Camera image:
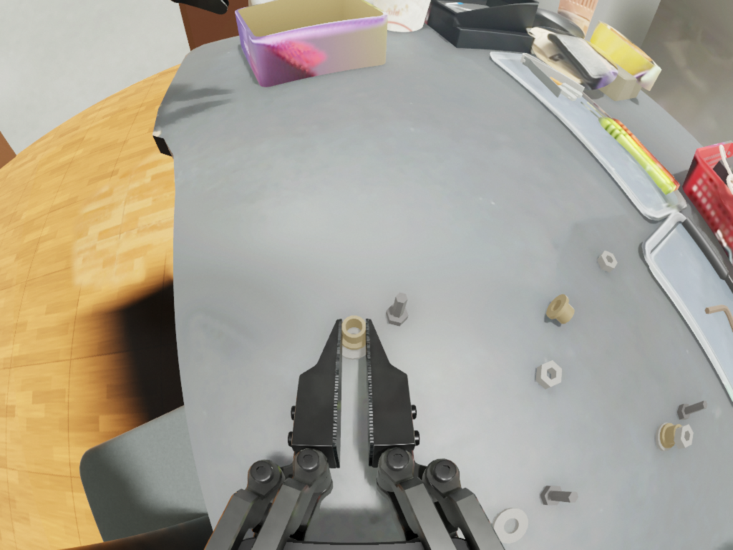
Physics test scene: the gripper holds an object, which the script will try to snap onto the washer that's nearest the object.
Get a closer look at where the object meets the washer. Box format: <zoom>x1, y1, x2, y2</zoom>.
<zoom>320, 290, 420, 390</zoom>
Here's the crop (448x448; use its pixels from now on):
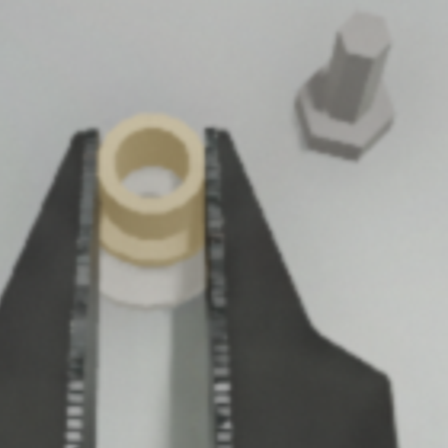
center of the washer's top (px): (146, 226)
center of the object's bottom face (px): (152, 199)
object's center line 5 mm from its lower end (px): (152, 179)
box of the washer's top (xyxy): [64, 150, 229, 304]
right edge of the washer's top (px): (230, 225)
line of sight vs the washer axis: 19°
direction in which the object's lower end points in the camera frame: [-0.03, 0.53, 0.85]
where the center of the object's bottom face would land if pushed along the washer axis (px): (152, 204)
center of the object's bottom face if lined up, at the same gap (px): (146, 221)

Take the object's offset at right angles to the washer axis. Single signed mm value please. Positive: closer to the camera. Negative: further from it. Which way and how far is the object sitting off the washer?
-2.2

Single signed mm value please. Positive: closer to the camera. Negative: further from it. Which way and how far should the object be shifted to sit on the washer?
2.2

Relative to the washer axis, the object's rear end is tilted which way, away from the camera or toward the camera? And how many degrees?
away, 2°
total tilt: 2°
